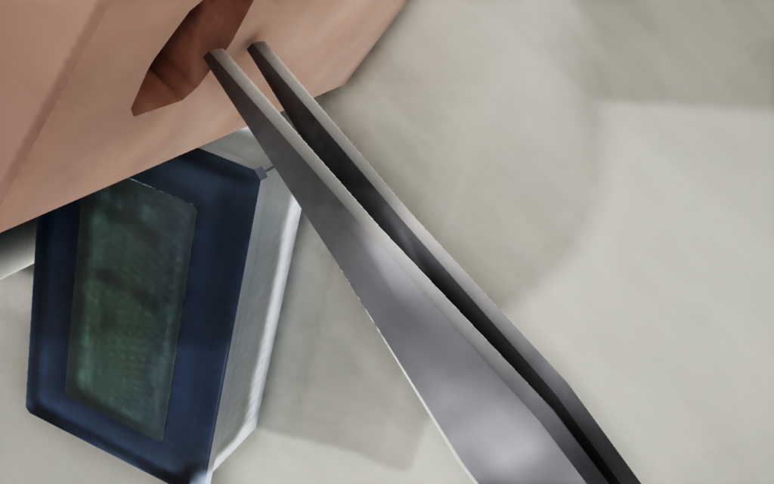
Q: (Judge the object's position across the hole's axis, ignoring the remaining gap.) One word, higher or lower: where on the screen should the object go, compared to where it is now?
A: lower

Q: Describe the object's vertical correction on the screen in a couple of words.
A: Move it down

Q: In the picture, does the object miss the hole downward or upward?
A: It misses upward in the picture.

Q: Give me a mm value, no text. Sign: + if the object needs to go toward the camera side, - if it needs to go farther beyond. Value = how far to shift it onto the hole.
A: 5

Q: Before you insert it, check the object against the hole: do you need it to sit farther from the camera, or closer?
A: Closer

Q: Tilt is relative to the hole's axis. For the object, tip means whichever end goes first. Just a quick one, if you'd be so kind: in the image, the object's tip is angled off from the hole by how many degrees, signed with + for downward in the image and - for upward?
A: -10.0°

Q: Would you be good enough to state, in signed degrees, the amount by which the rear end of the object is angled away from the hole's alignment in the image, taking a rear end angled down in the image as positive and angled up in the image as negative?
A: +10.0°
